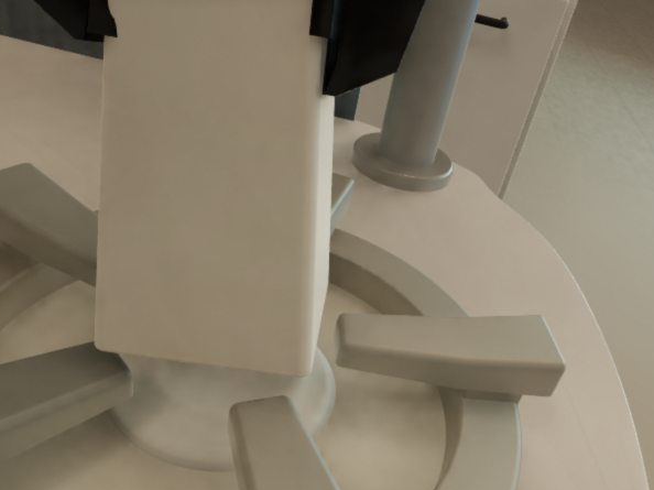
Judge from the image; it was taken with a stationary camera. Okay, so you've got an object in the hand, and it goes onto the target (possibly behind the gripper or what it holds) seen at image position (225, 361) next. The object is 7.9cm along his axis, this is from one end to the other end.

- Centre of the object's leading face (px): (226, 311)
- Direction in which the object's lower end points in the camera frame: [-0.14, 0.85, 0.51]
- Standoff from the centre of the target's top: 17.3 mm
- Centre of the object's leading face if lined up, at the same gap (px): (231, 297)
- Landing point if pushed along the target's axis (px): (220, 375)
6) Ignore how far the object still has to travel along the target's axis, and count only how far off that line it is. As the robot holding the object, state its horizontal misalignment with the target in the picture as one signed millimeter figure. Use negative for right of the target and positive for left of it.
+0.8 mm
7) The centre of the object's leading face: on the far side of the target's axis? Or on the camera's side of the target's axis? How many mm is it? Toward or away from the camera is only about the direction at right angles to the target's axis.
4.5 mm to the camera's side
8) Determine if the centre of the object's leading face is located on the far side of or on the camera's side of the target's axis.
Camera's side
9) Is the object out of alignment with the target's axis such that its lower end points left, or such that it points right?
Right
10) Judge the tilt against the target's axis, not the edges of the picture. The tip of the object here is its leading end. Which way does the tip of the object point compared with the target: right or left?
Right
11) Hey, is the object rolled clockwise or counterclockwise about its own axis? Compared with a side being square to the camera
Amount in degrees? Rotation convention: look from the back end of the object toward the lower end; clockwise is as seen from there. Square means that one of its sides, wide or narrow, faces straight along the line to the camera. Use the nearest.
12° clockwise
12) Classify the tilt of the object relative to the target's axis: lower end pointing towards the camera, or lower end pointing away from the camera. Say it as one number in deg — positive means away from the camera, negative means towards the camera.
-8
